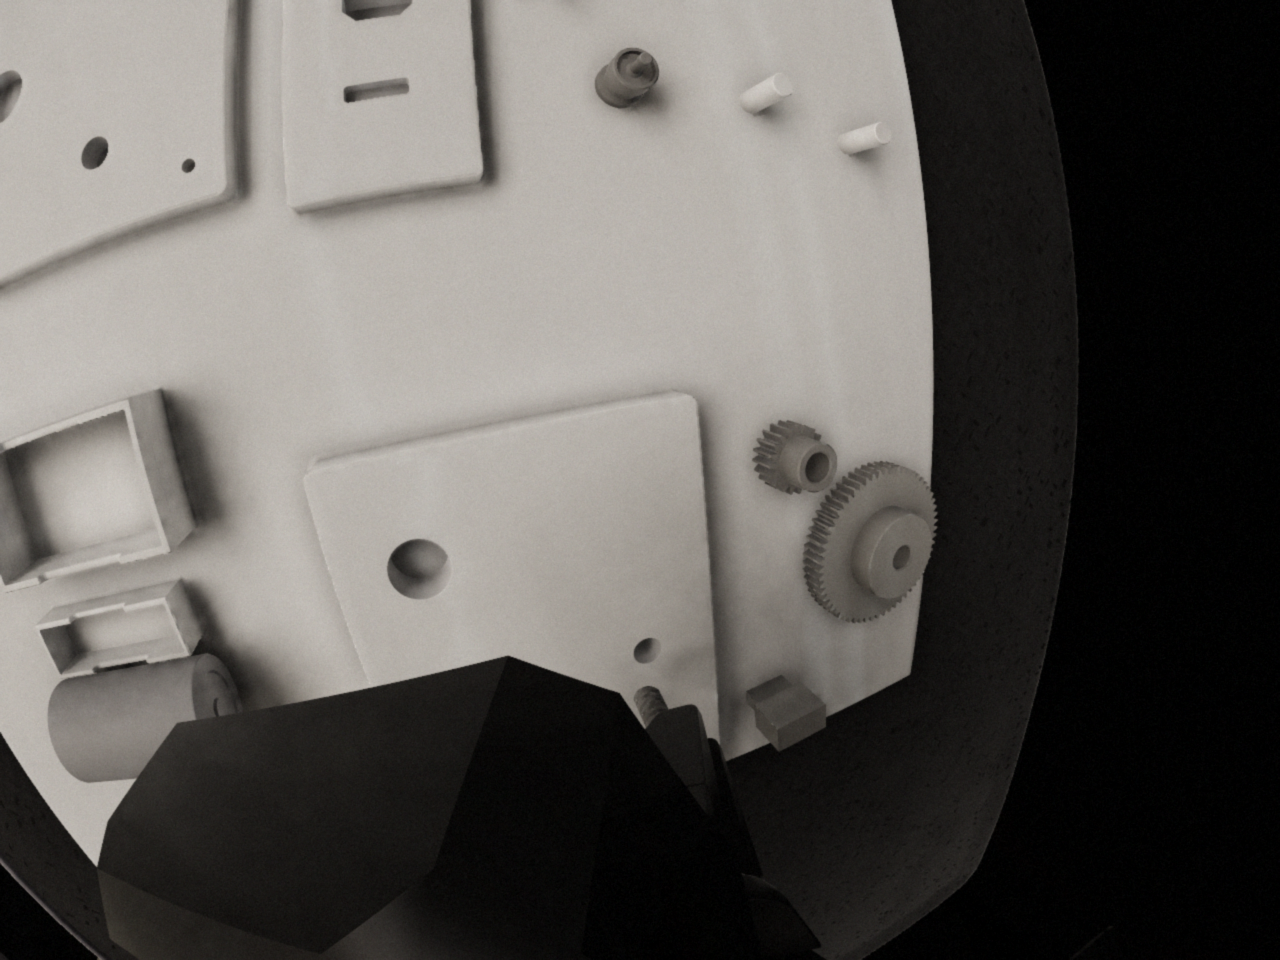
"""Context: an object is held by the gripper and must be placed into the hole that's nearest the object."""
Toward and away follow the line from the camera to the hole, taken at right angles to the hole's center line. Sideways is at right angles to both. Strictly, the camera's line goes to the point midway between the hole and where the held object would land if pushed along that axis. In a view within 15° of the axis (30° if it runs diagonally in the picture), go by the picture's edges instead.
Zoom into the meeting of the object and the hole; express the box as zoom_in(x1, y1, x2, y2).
zoom_in(550, 610, 690, 750)
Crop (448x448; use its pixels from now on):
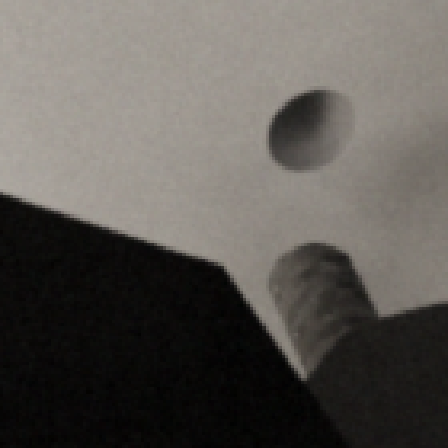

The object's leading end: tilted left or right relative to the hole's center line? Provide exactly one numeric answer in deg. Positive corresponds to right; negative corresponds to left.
5.9

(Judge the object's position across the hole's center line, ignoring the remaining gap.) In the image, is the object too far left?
Yes

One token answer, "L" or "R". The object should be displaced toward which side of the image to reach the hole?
R

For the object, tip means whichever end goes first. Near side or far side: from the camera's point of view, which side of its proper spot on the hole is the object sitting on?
Far side

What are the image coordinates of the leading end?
[309, 274]

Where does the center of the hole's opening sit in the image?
[313, 131]

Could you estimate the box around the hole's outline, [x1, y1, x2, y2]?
[270, 90, 356, 171]

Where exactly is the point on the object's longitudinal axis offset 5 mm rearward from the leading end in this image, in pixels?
[325, 307]

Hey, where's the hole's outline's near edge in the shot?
[292, 100]

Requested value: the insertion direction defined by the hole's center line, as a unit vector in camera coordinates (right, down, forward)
[-0.36, -0.25, 0.90]

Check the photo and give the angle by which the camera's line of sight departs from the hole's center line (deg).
38.5°

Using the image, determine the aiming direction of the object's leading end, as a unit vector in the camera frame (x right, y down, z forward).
[-0.27, -0.29, 0.92]

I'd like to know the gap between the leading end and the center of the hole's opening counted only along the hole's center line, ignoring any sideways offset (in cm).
1.26 cm

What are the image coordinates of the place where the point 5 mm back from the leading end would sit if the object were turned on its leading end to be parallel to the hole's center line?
[330, 305]

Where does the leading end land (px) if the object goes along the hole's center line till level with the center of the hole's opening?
[261, 203]
